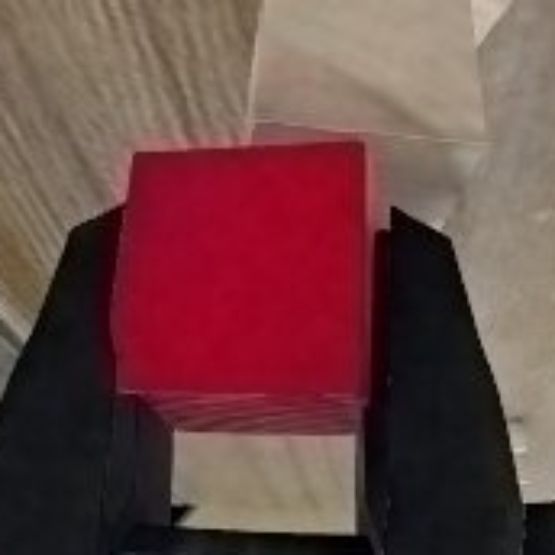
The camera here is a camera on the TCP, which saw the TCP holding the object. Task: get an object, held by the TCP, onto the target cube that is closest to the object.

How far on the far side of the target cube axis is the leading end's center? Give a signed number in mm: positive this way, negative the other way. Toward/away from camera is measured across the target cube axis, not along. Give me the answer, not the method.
-3.9
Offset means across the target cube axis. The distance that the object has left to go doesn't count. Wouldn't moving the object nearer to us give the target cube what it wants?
No
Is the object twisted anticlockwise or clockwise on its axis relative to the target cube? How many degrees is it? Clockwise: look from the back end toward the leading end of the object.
Anticlockwise, 18 deg
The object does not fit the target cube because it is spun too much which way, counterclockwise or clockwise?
counterclockwise
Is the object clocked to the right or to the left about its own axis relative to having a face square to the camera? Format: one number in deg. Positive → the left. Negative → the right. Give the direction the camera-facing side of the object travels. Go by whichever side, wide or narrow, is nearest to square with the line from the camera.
+13
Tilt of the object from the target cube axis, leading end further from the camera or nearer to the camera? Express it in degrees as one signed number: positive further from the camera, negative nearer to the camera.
-7
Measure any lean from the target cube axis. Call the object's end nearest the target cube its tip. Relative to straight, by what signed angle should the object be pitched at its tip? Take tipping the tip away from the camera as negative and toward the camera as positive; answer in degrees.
-7°
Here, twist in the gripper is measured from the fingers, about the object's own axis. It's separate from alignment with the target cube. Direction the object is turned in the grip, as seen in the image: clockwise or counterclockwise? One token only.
counterclockwise
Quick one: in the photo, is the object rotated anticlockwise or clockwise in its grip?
It's rotated anticlockwise in its grip.
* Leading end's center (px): (269, 195)
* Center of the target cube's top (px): (351, 195)
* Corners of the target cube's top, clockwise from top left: (252, 120), (490, 146), (430, 253), (234, 234)
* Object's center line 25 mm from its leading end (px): (259, 383)
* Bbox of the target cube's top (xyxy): [234, 120, 490, 253]
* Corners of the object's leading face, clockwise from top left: (129, 151), (365, 138), (388, 230), (196, 237)
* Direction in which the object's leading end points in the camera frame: [0.05, -0.84, 0.55]
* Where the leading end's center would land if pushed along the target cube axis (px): (270, 177)
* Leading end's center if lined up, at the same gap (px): (351, 213)
